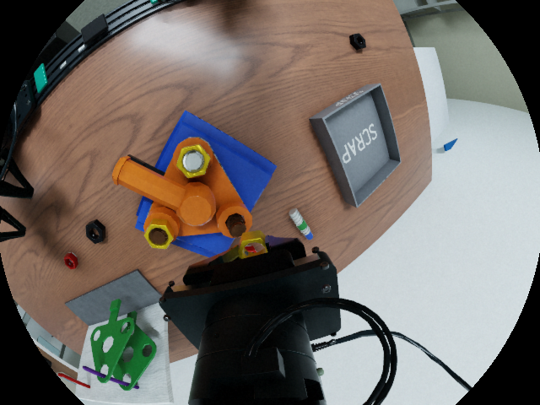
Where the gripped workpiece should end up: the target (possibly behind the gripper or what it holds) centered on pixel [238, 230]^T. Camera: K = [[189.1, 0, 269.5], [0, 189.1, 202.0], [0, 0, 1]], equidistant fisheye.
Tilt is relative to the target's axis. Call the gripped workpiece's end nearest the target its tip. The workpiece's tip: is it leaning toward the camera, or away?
away
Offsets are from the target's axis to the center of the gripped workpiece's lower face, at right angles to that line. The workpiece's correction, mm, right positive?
-9 mm
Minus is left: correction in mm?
-9 mm
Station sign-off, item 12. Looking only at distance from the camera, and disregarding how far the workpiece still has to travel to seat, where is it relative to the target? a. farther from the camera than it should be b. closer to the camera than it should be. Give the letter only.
a
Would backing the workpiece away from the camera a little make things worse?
Yes
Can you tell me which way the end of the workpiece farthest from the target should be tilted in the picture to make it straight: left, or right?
Right
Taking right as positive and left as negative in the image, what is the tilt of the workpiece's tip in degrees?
15°
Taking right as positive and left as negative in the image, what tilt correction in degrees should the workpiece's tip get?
-15°
